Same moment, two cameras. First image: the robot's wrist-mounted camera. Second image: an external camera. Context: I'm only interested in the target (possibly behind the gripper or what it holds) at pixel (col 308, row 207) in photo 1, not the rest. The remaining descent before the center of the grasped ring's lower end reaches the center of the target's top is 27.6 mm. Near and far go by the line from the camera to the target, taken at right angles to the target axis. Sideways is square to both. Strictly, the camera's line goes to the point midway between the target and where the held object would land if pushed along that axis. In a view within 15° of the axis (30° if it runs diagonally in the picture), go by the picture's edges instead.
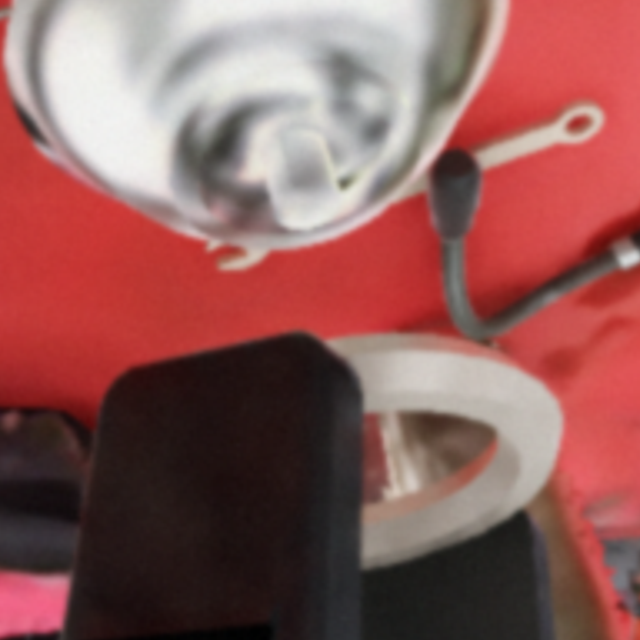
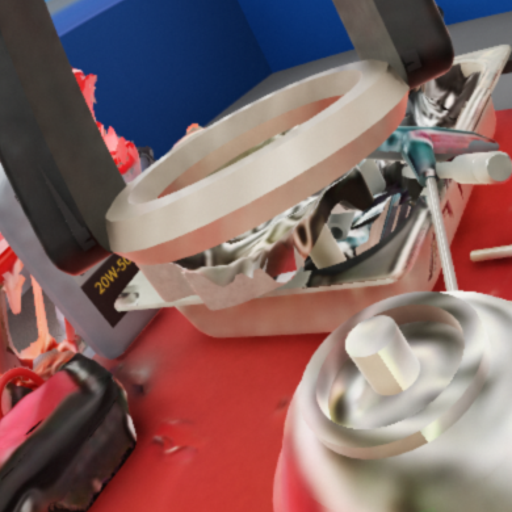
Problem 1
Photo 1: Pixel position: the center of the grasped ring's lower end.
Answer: x=347, y=440
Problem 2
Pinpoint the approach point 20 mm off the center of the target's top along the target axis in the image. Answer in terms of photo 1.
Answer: x=349, y=357
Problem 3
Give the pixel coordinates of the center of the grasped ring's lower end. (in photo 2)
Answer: x=262, y=169
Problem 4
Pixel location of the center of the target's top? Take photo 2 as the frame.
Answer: x=370, y=335
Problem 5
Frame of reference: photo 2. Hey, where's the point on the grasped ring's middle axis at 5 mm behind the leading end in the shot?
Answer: x=243, y=133
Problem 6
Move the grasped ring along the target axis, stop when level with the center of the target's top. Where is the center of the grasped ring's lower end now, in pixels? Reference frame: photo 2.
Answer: x=358, y=329
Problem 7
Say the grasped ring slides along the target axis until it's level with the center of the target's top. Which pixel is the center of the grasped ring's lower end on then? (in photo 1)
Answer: x=292, y=221
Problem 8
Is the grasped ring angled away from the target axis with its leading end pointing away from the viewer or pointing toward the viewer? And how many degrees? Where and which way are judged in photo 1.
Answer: 0°
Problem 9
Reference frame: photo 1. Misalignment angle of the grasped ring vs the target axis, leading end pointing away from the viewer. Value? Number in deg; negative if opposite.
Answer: 0
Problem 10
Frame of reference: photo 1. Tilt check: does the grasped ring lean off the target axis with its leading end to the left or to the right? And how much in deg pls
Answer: 5° right
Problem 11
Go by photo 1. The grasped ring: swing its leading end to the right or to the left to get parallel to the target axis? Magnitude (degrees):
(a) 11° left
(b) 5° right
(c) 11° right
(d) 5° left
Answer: d
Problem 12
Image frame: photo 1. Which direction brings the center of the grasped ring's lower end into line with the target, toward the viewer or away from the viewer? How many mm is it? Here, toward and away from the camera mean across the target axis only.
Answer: 2 mm toward
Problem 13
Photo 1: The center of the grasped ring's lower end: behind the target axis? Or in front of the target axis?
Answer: Behind
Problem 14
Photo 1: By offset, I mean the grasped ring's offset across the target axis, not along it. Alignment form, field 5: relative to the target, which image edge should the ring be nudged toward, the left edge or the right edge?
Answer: Right edge
